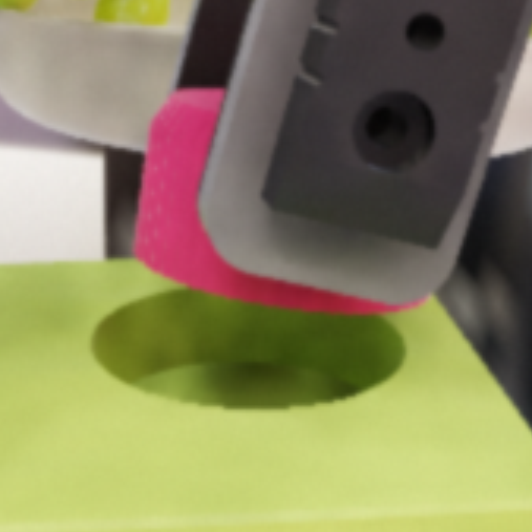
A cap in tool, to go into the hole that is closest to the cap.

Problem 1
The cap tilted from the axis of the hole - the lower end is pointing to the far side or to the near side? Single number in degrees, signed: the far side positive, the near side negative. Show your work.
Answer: Lower end at [283, 267]
10 mm back along its center line: [298, 171]
If it were straight, that would be at [287, 172]
The difference has a component of 2.5 px to the far side
At about 2.6 px/mm, that's 2.5 / 2.6 = 1.0 mm
Its top leans asin(1.0 / 10) = 6° that way, so its lower end points to the near side
So: -6
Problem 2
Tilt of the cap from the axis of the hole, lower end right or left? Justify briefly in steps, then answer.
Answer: Lower end at [283, 267]
10 mm back along its center line: [298, 171]
If it were straight, that would be at [287, 172]
The difference has a component of 10.9 px right
At about 10.14 px/mm, that's 10.9 / 10.14 = 1.1 mm
Its top leans asin(1.1 / 10) = 6° that way, so its lower end points left
So: Left
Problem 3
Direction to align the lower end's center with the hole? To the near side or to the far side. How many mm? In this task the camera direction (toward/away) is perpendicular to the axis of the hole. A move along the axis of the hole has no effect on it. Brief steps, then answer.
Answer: Lower end at [283, 267], hole at [248, 339]
Gap along the axis ≈ 6.5 mm
Pushed straight in, it lands at [280, 325]
Its miss has a component of 14.3 px to the far side
Scale that way ≈ 3.77 px/mm
Offset = 14.3 / 3.77 = 3.8 mm
So: 3.8 mm to the near side
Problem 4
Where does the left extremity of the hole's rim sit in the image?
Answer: [91, 334]
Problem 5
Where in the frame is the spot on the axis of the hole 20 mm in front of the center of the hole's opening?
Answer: [255, 145]
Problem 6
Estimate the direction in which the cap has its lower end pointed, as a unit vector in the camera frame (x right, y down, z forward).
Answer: [-0.17, 0.90, 0.40]
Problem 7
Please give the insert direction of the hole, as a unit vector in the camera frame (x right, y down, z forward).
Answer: [-0.06, 0.87, 0.50]
